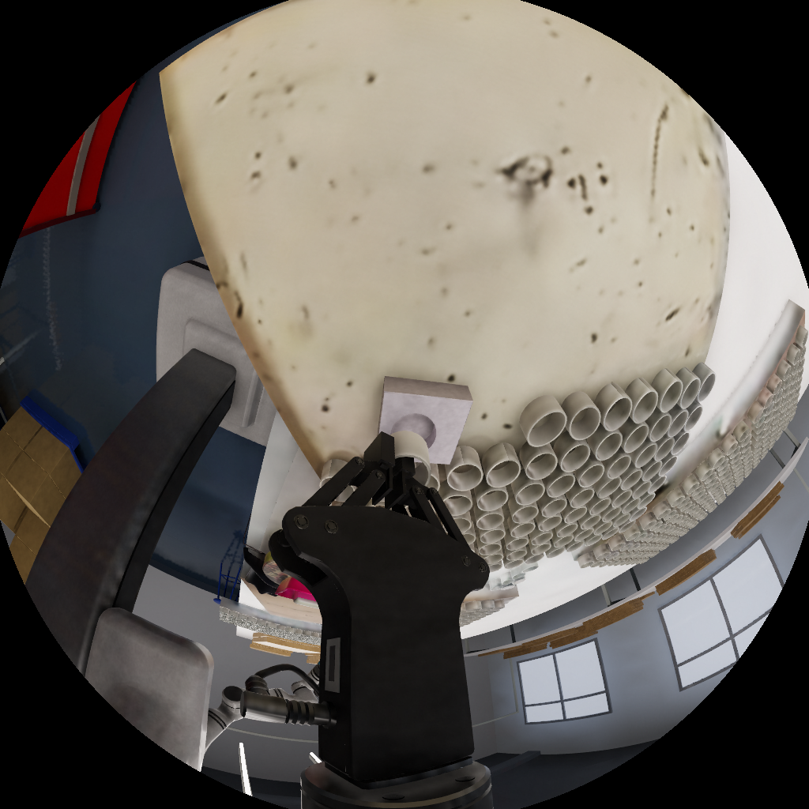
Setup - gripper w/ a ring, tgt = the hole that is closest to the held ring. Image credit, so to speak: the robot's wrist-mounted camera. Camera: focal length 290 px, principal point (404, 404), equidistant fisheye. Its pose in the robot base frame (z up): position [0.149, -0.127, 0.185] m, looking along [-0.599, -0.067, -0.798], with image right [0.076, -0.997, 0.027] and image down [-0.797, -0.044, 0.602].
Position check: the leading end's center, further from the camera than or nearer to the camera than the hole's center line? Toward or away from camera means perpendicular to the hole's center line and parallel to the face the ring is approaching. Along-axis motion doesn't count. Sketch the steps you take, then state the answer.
Leading end at (403, 453), hole at (413, 435)
Gap along the axis ≈ 20.4 mm
Pushed straight in, it lands at (402, 429)
Its miss has a component of 6.9 px nearer to the camera
Scale that way ≈ 1.17 px/mm
Offset = 6.9 / 1.17 = 5.9 mm
So: nearer

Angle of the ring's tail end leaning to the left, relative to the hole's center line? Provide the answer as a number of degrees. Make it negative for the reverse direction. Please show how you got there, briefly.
Leading end at (403, 453)
10 mm back along its center line: (404, 466)
If it were straight, that would be at (404, 466)
The difference has a component of 0.1 px to the right
At about 1.84 px/mm, that's 0.1 / 1.84 = 0.1 mm
Its tail end leans asin(0.1 / 10) = 1° that way, so its leading end points to the left
So: -1

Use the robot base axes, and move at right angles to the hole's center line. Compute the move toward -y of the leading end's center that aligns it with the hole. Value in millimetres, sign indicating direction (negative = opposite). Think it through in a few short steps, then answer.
Move to the right ≈ 6.4 mm, along [0.12, -0.99, 0.00]
Move further from the camera ≈ 5.8 mm, along [-0.99, -0.12, 0.00]
y: 6.4 × -0.99 + 5.8 × -0.12 = -7.0 mm
So: 7.0

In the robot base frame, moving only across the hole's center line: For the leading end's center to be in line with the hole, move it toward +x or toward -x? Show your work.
Move to the right ≈ 6.4 mm, along [0.12, -0.99, 0.00]
Move further from the camera ≈ 5.8 mm, along [-0.99, -0.12, 0.00]
x: 6.4 × 0.12 + 5.8 × -0.99 = -5.0 mm
So: -x

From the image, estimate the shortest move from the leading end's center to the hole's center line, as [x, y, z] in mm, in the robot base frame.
[-5.0, -7.1, 0.0]

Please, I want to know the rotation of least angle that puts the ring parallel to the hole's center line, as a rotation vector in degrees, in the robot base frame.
[0, -1, 0]

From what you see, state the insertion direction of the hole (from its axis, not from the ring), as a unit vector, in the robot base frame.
[0.00, 0.00, -1.00]
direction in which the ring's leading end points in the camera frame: [-0.03, -0.59, 0.81]
